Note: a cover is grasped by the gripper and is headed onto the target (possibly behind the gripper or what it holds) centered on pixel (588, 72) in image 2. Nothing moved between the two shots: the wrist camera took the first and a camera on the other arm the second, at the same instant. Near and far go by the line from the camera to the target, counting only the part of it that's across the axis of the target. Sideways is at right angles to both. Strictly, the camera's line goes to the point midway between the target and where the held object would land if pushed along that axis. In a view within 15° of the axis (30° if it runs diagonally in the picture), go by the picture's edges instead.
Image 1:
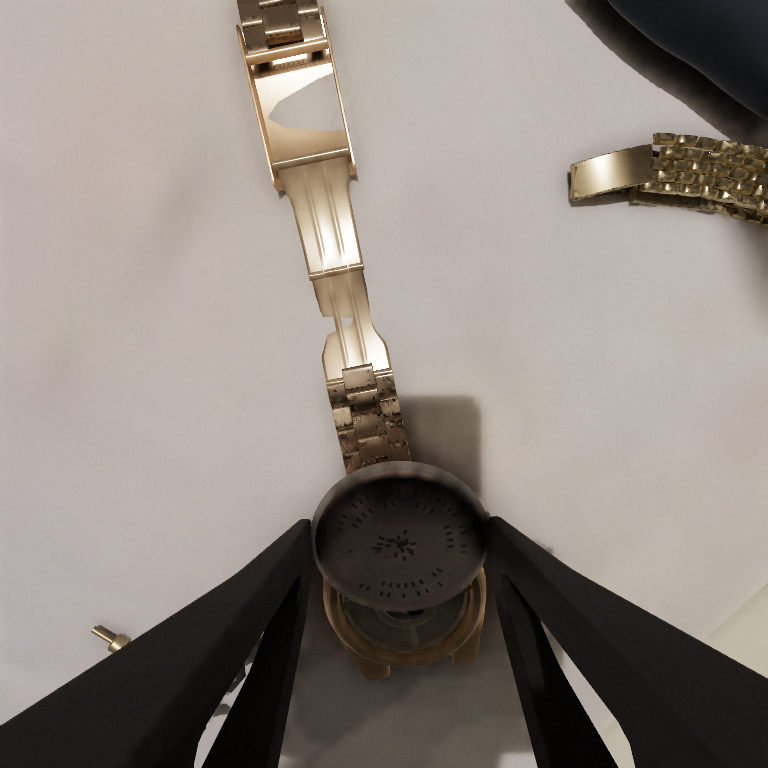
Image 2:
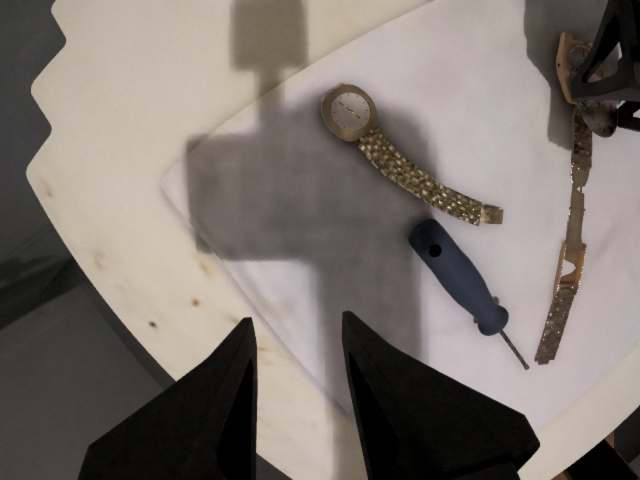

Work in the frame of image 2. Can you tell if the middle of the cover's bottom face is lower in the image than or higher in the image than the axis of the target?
lower

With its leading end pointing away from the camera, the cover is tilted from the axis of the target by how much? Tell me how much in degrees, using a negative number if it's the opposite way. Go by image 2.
-5.8

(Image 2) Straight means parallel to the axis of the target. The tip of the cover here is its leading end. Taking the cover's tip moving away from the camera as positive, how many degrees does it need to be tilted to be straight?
5.8°

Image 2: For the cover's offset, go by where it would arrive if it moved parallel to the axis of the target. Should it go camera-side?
No.
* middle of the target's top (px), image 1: (405, 601)
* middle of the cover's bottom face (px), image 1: (399, 539)
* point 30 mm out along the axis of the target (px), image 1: (412, 687)
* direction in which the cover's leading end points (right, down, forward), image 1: [0.01, -0.30, 0.95]
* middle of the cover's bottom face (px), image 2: (596, 103)
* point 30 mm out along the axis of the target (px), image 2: (614, 65)
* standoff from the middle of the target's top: 9.9 mm
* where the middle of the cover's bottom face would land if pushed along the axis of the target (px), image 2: (588, 105)
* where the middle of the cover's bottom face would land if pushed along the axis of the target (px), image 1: (398, 522)

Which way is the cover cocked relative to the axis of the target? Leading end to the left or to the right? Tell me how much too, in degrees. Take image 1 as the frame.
1.3 degrees right

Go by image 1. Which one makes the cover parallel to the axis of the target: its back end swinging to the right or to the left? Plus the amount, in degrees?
1.3 degrees right

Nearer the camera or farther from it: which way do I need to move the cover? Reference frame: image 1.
Farther from it.

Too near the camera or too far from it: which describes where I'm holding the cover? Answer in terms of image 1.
Too near the camera.

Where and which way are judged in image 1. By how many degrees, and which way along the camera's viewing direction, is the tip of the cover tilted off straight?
9.4° toward the camera

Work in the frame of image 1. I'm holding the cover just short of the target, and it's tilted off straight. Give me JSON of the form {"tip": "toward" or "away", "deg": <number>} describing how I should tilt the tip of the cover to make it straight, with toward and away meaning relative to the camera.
{"tip": "away", "deg": 9.4}
